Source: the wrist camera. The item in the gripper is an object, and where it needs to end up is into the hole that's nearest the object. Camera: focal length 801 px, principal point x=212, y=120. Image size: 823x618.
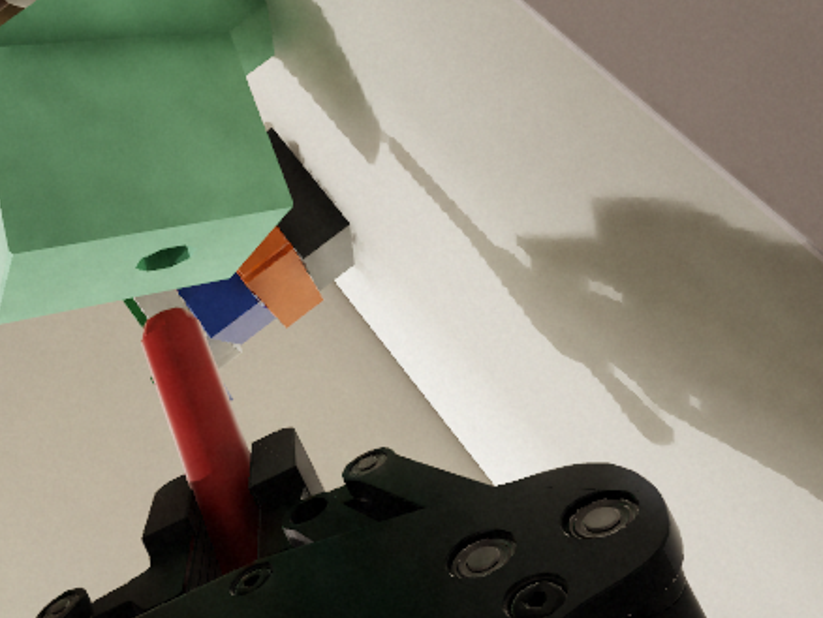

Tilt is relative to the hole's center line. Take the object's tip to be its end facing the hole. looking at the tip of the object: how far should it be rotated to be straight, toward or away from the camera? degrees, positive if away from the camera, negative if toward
-4°
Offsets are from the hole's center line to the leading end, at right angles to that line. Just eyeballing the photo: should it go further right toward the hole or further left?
It should go further right.
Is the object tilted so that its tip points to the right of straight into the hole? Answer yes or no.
no
